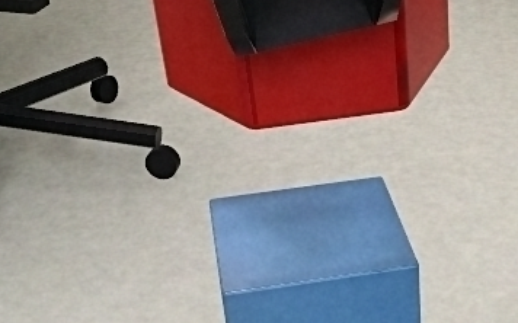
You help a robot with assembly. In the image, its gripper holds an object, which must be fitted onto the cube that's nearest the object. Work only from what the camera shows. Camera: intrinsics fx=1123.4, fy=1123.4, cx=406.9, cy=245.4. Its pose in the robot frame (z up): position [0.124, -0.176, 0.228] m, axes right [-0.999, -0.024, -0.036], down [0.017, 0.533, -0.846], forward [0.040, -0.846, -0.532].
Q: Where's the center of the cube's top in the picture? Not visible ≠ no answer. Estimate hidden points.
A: (308, 229)
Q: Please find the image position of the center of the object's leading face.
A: (311, 69)
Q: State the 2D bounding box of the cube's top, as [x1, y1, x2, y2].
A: [206, 174, 421, 294]
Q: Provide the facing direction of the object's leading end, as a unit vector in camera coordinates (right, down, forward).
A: [0.05, 0.85, 0.53]
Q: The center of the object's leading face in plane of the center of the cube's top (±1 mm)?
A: No
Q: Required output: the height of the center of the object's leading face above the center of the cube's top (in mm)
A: 24.5 mm
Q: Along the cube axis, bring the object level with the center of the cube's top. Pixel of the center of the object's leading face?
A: (323, 204)
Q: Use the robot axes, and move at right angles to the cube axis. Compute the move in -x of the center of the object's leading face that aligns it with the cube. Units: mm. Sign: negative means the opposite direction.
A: -1.8
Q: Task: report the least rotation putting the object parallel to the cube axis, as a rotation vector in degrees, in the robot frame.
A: [0, -1, 0]
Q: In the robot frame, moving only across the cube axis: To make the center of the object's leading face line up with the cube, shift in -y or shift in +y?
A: +y
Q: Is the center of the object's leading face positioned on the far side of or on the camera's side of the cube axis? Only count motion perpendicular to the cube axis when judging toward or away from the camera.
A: Far side
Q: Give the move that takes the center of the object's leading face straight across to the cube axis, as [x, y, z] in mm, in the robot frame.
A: [1.8, 8.1, 0.0]
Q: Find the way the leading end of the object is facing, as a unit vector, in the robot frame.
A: [-0.01, 0.00, -1.00]
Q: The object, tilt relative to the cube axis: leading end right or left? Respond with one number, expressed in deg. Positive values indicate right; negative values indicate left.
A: +0.8
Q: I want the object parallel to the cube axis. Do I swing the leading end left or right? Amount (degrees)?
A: Left, 0.8°
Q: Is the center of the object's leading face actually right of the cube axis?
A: Yes
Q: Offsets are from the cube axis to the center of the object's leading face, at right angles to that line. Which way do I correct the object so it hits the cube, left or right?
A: left
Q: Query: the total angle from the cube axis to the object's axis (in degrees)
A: 0.8°
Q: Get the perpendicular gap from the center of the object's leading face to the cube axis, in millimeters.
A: 8.3 mm
